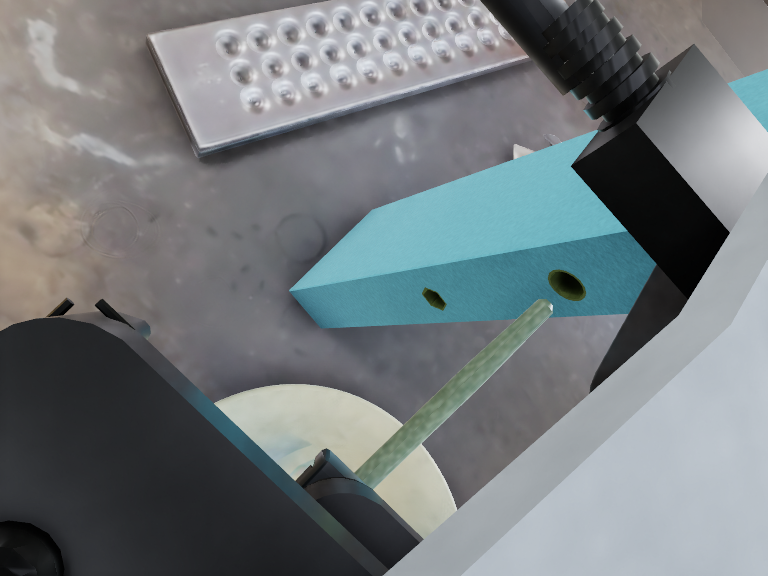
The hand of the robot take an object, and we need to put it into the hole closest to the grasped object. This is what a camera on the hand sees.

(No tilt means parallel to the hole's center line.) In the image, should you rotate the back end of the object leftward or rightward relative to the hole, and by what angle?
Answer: Rightward, 8.5°
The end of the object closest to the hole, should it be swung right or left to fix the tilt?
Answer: It should be swung left.
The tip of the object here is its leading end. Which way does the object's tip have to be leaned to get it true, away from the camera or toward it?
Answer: Away
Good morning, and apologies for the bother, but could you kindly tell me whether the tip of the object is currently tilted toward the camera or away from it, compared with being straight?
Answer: Toward
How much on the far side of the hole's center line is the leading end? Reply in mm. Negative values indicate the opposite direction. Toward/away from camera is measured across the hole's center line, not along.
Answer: +1
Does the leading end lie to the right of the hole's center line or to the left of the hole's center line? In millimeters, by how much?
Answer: 1 mm left
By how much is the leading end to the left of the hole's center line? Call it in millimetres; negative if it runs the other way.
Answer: +1
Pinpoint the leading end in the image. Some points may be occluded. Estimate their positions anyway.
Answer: (549, 302)
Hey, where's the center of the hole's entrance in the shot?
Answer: (566, 285)
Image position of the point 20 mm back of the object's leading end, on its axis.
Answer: (478, 370)
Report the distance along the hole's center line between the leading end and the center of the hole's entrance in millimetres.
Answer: 5 mm
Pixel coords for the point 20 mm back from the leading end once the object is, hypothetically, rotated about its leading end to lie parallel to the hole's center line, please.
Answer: (495, 372)
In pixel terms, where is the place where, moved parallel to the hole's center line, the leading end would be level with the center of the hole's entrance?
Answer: (562, 284)
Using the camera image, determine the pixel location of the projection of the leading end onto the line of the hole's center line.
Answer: (553, 303)
